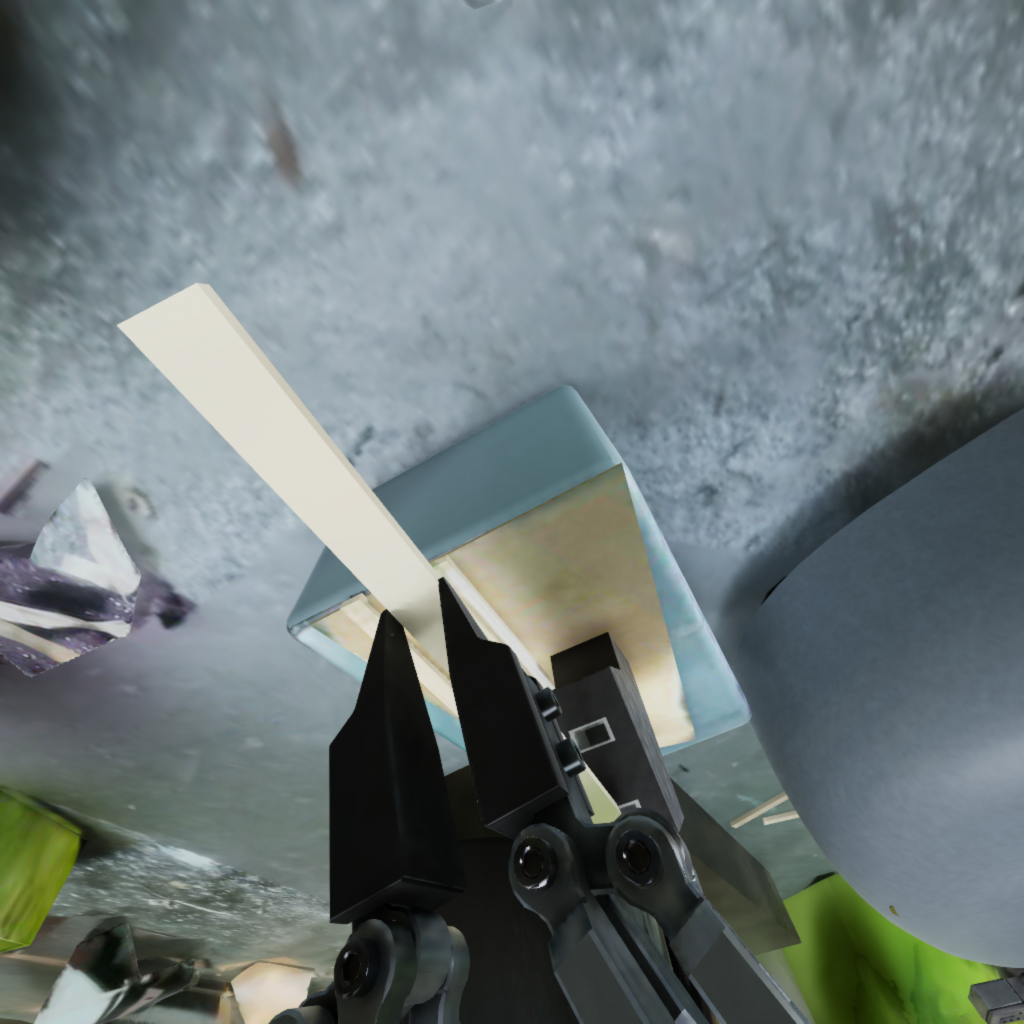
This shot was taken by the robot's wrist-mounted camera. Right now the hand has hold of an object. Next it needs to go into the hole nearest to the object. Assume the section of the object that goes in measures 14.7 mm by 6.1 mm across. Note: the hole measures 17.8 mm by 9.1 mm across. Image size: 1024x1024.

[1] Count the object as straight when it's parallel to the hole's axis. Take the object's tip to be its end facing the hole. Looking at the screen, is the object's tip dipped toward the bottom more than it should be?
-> Yes

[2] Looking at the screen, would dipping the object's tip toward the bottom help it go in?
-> No

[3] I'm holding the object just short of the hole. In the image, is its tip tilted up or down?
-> Down

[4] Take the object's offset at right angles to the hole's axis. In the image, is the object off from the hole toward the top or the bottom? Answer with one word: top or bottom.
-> top

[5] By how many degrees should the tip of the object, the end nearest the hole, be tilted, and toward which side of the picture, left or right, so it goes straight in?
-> 3.5° to the left

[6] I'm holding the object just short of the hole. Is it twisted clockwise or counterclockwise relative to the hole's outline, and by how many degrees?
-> Counterclockwise, 9.9 degrees.

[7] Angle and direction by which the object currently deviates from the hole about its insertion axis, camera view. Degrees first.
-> 9.9° counterclockwise

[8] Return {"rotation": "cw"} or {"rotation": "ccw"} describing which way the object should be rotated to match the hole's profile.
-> {"rotation": "cw"}

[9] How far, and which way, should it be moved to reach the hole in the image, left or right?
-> 7 mm right

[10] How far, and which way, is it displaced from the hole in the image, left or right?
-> 7 mm left
